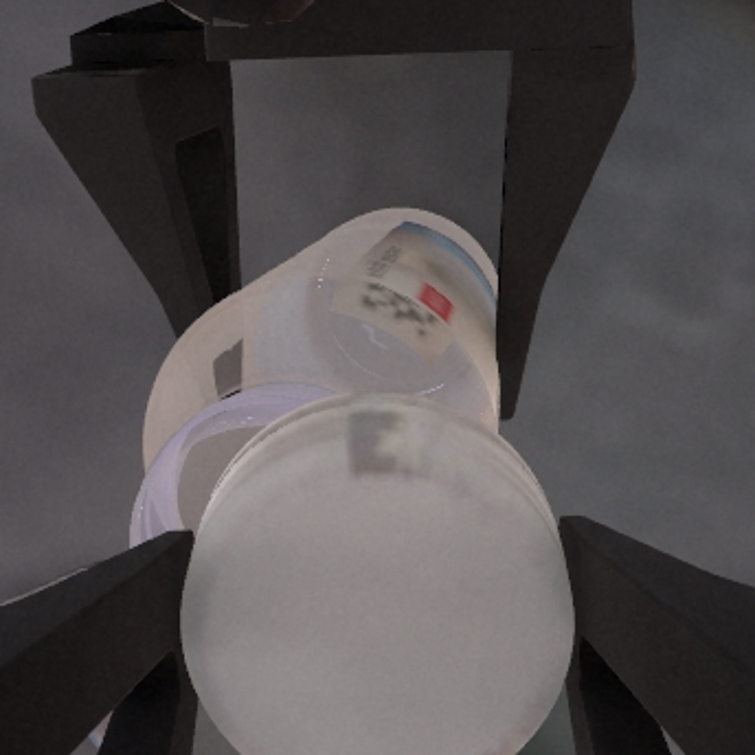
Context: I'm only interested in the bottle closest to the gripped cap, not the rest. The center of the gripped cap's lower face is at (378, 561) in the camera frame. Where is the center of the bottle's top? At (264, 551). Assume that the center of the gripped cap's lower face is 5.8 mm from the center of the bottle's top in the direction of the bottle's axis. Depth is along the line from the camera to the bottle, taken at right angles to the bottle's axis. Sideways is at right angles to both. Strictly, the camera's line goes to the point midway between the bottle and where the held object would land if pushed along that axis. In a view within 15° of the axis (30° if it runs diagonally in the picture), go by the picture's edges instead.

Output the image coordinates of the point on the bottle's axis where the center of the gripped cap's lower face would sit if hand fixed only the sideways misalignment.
(253, 570)
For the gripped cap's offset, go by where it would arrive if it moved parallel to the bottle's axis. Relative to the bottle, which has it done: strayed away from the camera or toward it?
toward
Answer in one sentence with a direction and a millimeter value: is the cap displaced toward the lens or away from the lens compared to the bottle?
It is displaced 7.4 mm toward the lens.
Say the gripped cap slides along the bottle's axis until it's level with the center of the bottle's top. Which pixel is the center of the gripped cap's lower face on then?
(384, 542)
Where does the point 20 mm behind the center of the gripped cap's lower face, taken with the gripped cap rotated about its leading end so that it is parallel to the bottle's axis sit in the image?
(356, 638)
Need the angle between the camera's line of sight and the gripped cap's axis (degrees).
22.0 degrees
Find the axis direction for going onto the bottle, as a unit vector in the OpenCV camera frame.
[0.11, -0.20, 0.97]
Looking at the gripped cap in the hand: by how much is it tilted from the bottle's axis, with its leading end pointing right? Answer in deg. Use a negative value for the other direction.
-5.2
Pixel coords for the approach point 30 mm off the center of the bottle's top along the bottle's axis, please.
(198, 668)
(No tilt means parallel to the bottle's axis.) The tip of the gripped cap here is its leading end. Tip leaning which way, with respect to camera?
Away from the camera.
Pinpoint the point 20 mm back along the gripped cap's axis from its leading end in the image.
(376, 637)
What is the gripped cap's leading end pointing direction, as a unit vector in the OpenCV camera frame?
[0.01, -0.20, 0.98]
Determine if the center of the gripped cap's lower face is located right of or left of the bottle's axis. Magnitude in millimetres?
Right, 13.1 mm
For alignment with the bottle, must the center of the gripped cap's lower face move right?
No
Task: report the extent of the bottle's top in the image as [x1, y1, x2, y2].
[127, 416, 403, 679]
